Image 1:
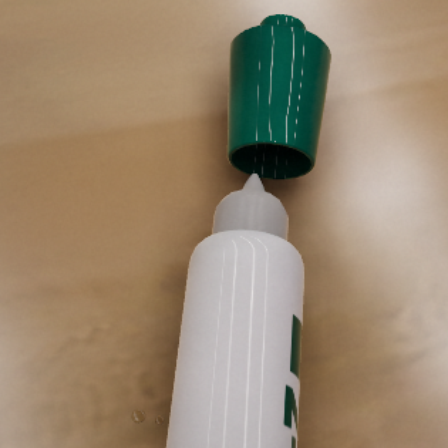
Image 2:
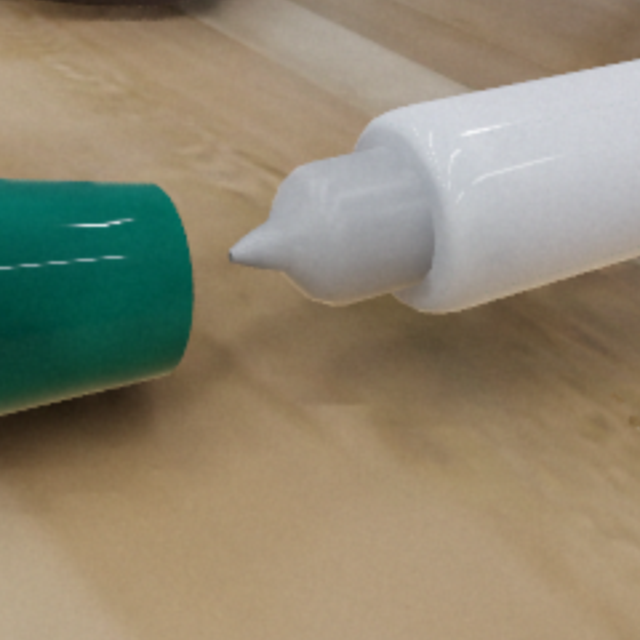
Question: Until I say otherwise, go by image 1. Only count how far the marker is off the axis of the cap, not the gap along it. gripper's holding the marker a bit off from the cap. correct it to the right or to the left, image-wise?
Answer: to the right
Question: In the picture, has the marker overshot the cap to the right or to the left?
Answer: It has overshot to the left.
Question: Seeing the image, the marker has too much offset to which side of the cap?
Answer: The left
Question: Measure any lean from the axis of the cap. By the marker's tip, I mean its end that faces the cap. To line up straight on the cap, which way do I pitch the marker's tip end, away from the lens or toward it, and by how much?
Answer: Toward the lens, 10°
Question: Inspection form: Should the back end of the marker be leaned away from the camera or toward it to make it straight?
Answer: The back end should be leaned 10° away from the camera.
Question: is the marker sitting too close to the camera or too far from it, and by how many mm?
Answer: too close to the camera, 3.9 mm
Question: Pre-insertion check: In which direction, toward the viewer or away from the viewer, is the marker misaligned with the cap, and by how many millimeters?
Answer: Toward the viewer, 3.9 mm
